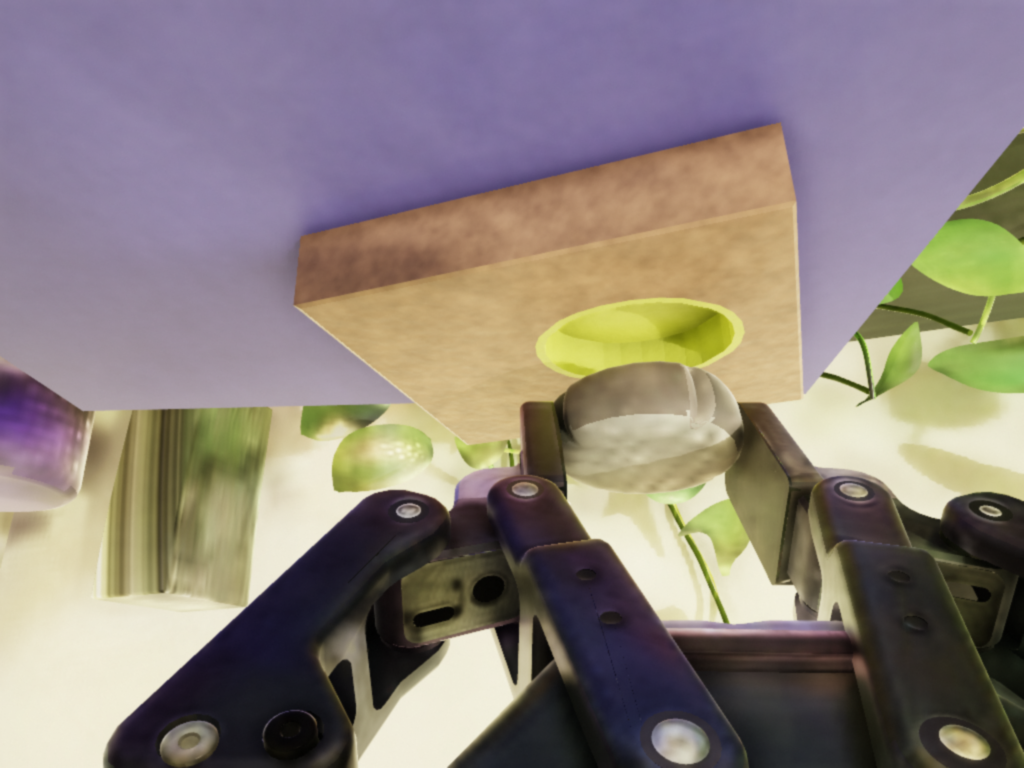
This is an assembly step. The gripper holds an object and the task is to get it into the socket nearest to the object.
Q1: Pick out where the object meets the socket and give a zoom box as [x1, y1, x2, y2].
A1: [470, 210, 860, 600]
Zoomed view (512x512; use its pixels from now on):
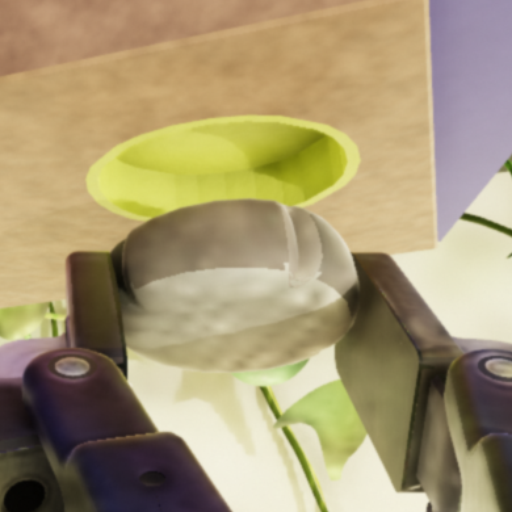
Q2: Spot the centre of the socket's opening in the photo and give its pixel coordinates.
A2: (220, 176)
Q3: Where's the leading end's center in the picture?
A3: (221, 250)
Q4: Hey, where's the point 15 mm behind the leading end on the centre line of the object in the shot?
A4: (230, 329)
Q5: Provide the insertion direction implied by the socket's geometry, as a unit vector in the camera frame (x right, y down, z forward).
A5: [-0.02, -0.92, 0.40]
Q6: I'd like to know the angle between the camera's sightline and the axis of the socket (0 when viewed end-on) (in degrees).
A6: 64 degrees
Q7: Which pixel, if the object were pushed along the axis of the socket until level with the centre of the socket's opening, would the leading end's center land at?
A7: (215, 177)
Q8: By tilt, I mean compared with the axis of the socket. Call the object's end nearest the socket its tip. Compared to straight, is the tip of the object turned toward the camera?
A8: No
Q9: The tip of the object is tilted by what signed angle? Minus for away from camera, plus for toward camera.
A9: -12°
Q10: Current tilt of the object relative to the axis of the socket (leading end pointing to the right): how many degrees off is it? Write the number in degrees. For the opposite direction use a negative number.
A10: -1
